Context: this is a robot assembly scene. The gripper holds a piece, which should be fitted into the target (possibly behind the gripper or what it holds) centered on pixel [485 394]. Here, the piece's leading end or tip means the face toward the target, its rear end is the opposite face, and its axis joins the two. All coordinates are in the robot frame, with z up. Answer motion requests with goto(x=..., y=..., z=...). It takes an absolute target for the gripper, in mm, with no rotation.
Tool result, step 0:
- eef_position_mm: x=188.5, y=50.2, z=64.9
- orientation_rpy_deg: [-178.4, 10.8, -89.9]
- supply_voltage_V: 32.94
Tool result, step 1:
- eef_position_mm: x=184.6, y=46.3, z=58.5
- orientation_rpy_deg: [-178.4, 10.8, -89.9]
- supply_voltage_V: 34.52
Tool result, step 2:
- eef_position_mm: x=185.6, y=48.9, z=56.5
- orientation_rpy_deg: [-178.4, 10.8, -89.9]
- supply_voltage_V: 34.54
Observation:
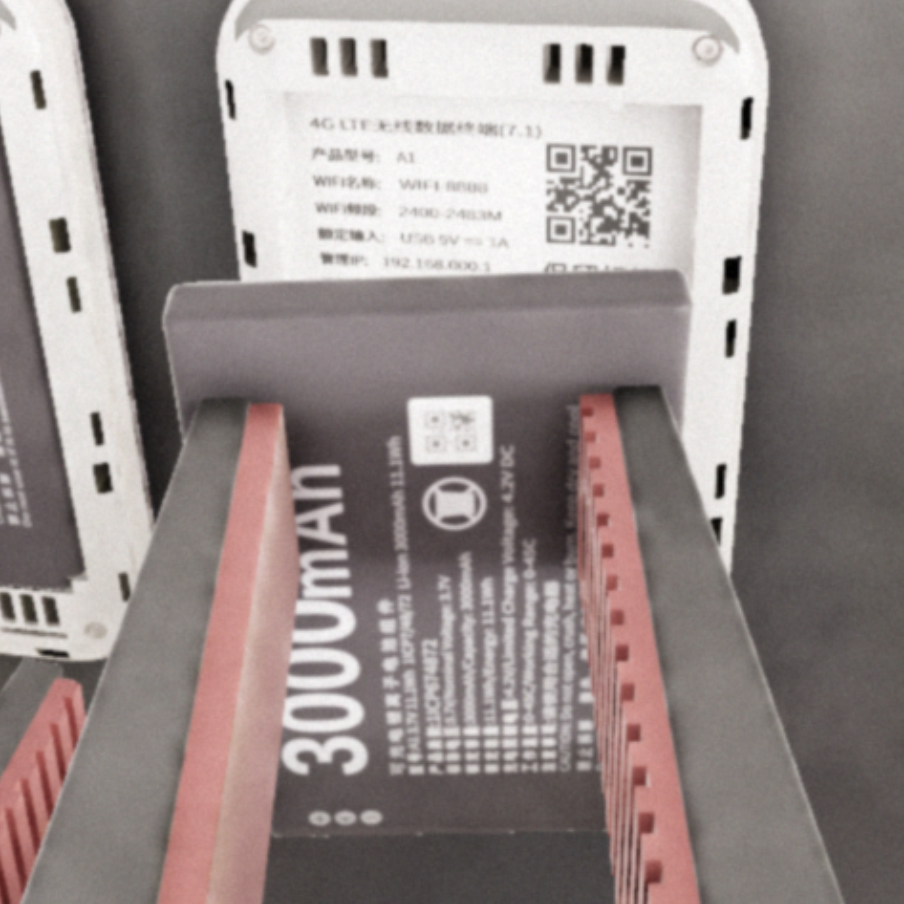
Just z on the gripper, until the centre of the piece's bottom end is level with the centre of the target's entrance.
goto(x=185.6, y=48.9, z=25.0)

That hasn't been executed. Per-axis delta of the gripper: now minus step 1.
x=1.0, y=2.6, z=-2.0

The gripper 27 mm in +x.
goto(x=212.6, y=48.9, z=56.5)
